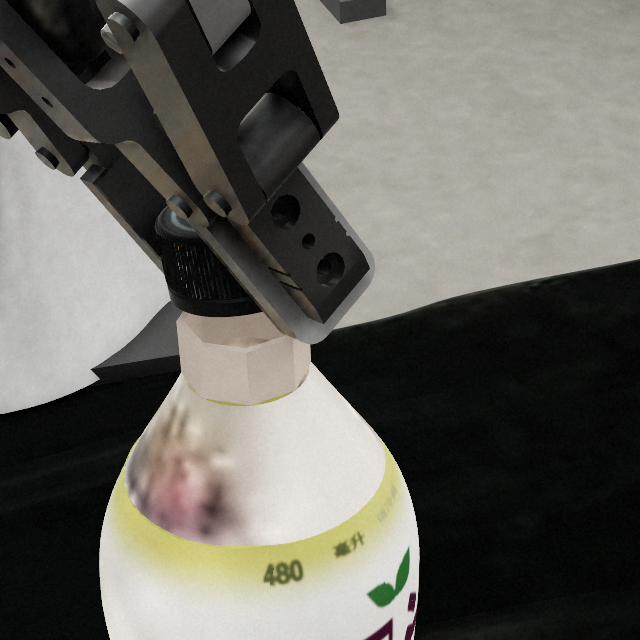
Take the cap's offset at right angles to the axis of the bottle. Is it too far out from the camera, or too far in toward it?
Too far out from the camera, 3 mm.

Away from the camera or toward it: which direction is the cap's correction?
Toward the camera.

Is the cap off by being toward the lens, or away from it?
Away from the lens, 3 mm.

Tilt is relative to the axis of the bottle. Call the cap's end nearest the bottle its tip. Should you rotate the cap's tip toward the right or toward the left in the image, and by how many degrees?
Toward the left, 7°

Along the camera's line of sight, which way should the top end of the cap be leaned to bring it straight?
Toward the camera

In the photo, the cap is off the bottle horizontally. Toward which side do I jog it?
The left side

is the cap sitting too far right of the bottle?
yes

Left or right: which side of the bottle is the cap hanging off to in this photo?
right
